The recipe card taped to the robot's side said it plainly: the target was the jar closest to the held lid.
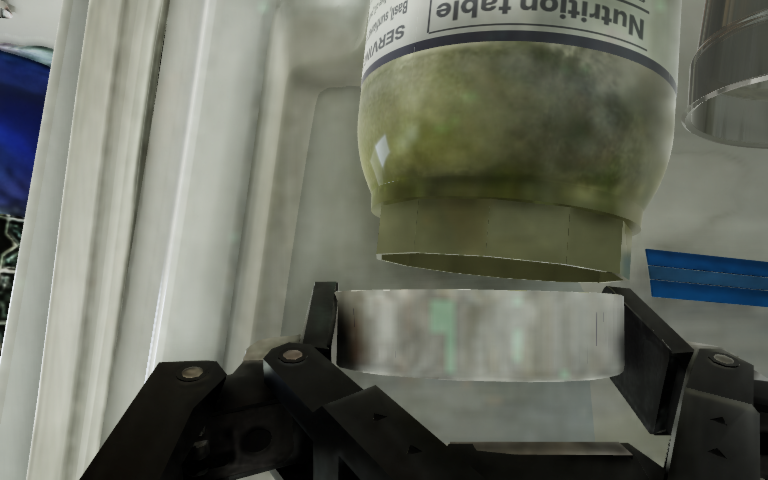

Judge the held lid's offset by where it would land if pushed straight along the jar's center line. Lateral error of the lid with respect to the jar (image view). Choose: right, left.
Left

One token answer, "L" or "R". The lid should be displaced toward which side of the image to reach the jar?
R

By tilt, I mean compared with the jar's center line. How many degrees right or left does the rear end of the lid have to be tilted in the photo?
5.1° left.

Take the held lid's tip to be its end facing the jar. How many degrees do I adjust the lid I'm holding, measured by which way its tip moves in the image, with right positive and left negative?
5.1°

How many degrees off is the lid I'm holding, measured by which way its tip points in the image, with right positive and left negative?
-5.1°
